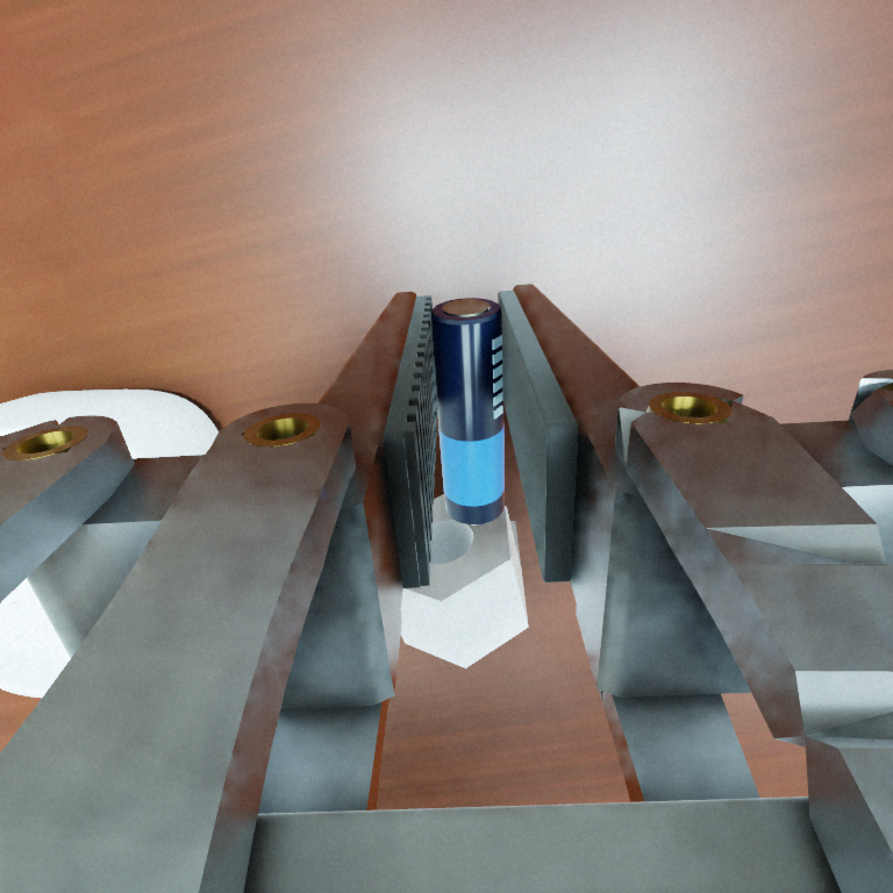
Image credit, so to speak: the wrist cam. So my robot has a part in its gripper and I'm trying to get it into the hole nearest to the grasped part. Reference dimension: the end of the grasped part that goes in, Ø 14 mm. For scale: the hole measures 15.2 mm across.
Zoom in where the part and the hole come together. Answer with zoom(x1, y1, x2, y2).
zoom(300, 280, 630, 610)
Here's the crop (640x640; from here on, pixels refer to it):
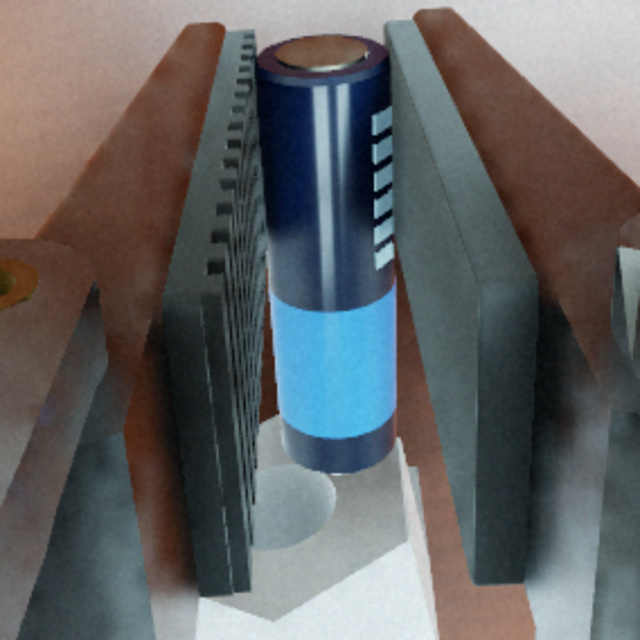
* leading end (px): (339, 448)
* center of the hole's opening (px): (278, 505)
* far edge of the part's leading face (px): (328, 417)
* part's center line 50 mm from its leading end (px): (321, 53)
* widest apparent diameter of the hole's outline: 119 px
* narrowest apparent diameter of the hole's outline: 81 px
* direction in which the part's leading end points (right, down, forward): [0.06, 0.84, 0.54]
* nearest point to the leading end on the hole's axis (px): (263, 460)
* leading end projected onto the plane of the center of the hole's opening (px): (352, 494)
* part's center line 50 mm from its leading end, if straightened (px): (234, 71)

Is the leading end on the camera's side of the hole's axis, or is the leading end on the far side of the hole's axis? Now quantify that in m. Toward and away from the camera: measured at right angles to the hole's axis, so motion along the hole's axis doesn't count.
camera's side, 0.0021 m

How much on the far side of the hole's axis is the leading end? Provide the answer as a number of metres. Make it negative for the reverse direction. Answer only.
-0.0021

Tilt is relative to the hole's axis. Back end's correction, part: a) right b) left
b

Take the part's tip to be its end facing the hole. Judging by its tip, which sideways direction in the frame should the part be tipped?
Right
